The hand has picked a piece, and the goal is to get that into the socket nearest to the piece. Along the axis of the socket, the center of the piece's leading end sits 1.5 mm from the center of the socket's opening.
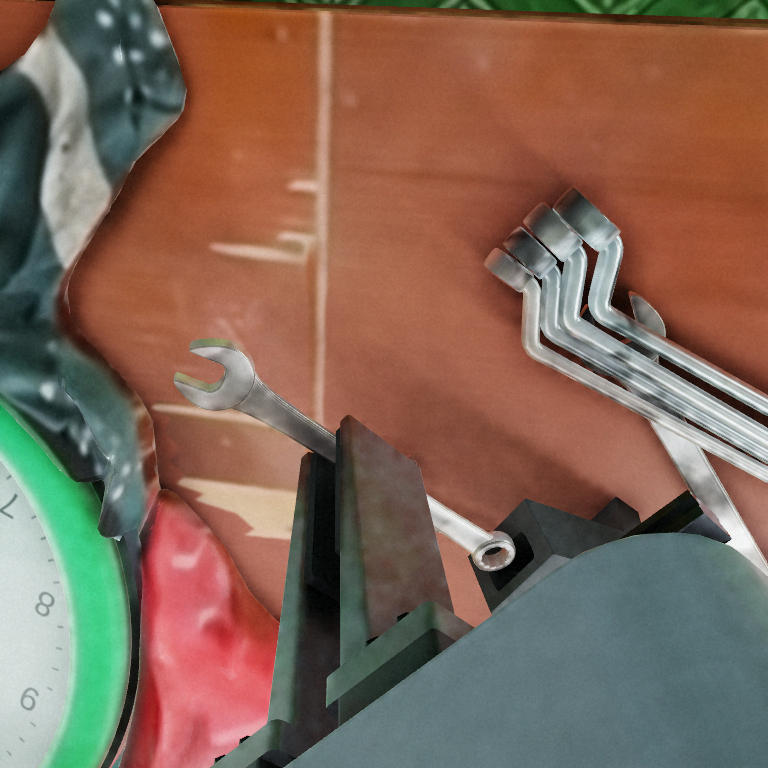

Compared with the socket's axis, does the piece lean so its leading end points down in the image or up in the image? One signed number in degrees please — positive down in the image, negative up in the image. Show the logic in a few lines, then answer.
Leading end at (507, 560)
50 mm back along its center line: (405, 495)
If it were straight, that would be at (393, 529)
The difference has a component of 35.8 px up in the image
At about 3.24 px/mm, that's 35.8 / 3.24 = 11.0 mm
Its tail end leans asin(11.0 / 50) = 13° that way, so its leading end points down in the image
Answer: +13

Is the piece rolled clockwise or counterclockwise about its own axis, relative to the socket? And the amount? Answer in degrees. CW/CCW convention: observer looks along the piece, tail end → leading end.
counterclockwise, 1°

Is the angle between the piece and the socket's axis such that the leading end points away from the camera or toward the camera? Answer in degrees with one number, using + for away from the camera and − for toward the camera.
0

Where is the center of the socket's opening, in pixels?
(510, 561)

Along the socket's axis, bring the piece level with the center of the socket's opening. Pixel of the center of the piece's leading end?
(510, 560)

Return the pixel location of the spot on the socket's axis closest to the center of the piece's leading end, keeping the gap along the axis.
(507, 560)
